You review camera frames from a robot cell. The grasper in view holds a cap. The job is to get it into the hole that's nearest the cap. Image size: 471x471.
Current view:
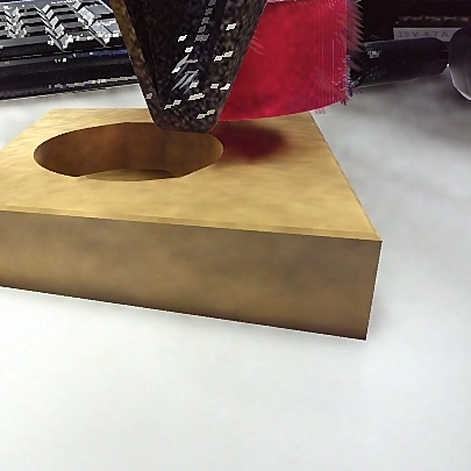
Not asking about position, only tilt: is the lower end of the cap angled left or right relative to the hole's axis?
right

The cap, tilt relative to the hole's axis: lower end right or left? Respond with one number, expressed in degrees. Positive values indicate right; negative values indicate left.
3.9

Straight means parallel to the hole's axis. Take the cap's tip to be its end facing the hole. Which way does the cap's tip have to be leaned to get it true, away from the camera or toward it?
Away

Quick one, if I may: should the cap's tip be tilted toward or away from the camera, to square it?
Away

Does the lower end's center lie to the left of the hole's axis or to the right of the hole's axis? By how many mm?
right, 21.8 mm
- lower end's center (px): [249, 105]
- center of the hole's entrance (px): [126, 147]
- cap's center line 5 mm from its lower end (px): [248, 78]
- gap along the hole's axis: 6.6 mm
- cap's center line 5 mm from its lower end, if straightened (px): [250, 78]
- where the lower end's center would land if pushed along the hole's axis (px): [247, 140]
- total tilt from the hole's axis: 4.7°
